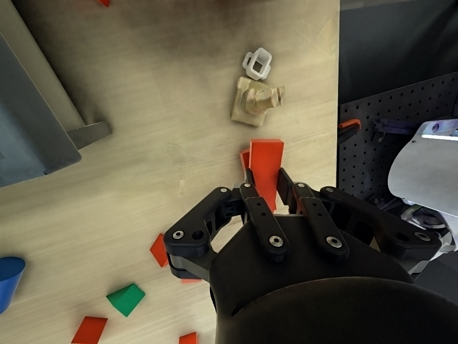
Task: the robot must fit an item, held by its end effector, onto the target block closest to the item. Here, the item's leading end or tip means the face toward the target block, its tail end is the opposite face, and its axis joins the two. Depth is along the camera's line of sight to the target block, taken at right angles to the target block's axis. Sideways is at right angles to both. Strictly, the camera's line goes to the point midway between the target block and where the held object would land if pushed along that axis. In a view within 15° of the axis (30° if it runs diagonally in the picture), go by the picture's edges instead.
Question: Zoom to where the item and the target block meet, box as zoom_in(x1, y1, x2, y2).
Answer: zoom_in(170, 80, 350, 260)
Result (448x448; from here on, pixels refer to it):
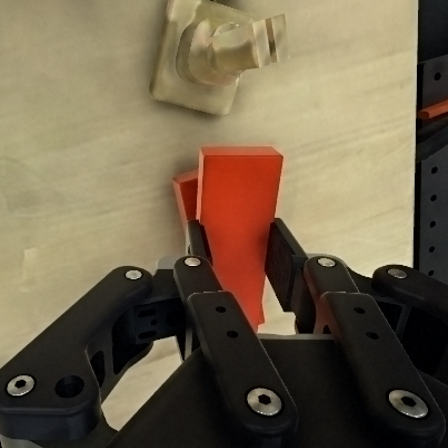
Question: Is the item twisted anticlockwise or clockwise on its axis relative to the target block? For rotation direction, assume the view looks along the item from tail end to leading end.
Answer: clockwise
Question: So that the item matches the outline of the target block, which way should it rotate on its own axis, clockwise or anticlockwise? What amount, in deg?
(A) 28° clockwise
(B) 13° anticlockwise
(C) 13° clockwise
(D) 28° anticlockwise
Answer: B
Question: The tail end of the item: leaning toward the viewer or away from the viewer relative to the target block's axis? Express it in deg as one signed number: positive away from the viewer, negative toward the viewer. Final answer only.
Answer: -4
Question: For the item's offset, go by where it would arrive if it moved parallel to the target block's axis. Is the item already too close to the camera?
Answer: Yes
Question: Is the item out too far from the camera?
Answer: No
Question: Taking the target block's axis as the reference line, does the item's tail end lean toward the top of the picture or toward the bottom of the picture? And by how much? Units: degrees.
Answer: down, 13°
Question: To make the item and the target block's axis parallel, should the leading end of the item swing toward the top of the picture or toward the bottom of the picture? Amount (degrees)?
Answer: down, 13°
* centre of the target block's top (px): (226, 260)
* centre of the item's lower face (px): (227, 244)
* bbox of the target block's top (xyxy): [178, 164, 266, 342]
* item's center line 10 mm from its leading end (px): (231, 255)
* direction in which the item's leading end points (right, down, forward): [0.00, -0.44, 0.90]
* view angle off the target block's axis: 33°
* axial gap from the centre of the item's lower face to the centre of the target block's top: 12.2 mm
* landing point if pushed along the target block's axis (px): (217, 234)
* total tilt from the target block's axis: 13°
